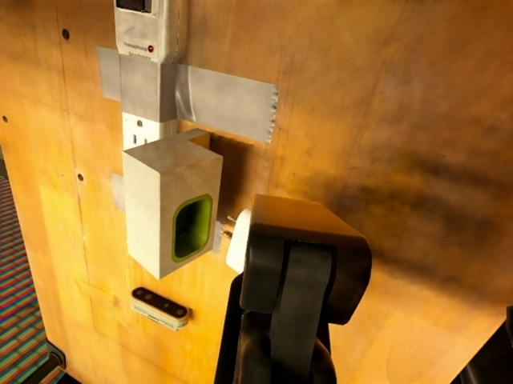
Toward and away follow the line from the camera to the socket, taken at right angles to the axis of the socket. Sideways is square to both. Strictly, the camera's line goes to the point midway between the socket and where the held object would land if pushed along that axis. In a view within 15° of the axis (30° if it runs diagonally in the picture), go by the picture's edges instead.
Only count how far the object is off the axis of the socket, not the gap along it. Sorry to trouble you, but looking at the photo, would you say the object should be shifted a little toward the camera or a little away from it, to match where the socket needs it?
away
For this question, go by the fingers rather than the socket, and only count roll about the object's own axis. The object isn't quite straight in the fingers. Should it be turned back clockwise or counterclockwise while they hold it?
It should be turned back counterclockwise, 9.6 degrees.
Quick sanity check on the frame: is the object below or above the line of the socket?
Above
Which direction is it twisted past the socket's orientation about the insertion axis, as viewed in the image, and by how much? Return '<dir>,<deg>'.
clockwise,10.8
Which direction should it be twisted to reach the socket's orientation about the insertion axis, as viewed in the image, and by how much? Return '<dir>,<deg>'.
counterclockwise,10.8
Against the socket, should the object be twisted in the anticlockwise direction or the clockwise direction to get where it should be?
anticlockwise
